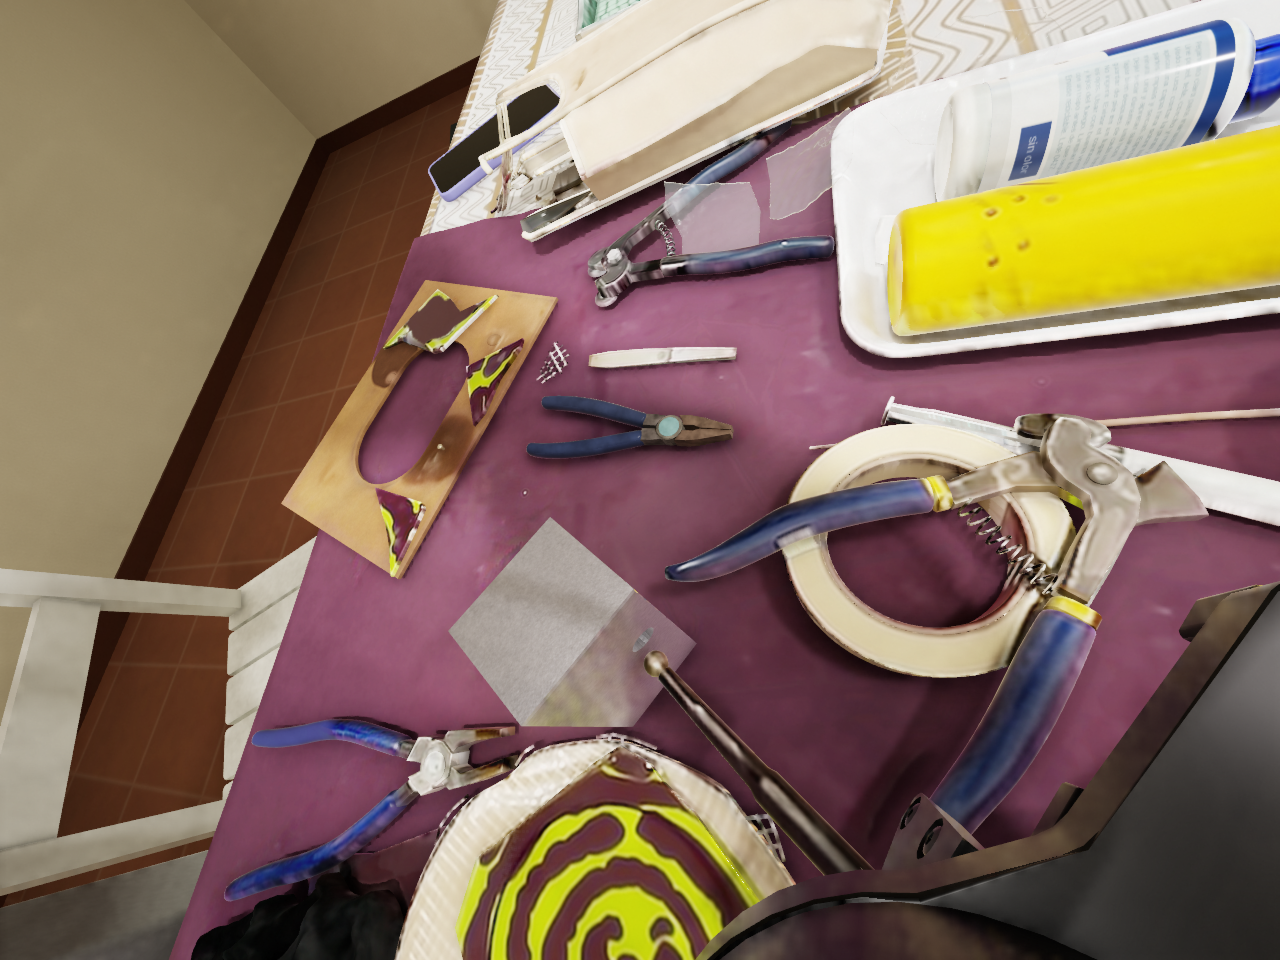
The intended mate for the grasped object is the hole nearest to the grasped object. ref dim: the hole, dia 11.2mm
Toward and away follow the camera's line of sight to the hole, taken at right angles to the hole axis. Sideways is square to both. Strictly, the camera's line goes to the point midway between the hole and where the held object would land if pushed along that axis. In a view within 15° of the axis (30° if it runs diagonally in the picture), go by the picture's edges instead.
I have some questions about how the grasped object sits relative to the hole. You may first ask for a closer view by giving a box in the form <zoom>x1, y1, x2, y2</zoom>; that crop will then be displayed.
<zoom>580, 590, 720, 730</zoom>
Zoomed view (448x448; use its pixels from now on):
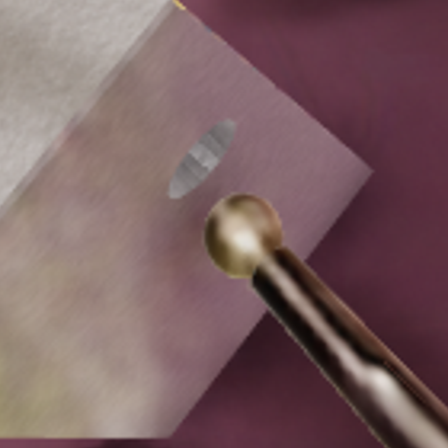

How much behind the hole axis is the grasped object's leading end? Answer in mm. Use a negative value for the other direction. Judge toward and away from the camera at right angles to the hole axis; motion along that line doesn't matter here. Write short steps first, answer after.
Leading end at (218, 208), hole at (202, 159)
Gap along the axis ≈ 2.3 mm
Pushed straight in, it lands at (205, 196)
Its miss has a component of 25.7 px away from the viewer
Scale that way ≈ 2.6 px/mm
Offset = 25.7 / 2.6 = 9.9 mm
Answer: 9.9

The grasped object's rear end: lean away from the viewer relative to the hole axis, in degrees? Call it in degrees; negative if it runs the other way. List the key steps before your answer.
If it were straight, the grasped object would be seen about 74° from end-on
It's seen about 61° from end-on
Its rear end leans 74 - 61 = 13° toward the viewer, so its leading end points away from the viewer
Answer: -13
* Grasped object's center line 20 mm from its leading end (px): (329, 327)
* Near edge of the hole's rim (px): (191, 148)
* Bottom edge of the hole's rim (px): (170, 197)
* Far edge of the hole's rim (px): (213, 169)
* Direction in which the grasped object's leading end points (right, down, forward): [-0.61, -0.41, 0.68]
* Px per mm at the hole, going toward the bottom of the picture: 8.8
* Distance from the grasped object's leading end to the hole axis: 10.3 mm
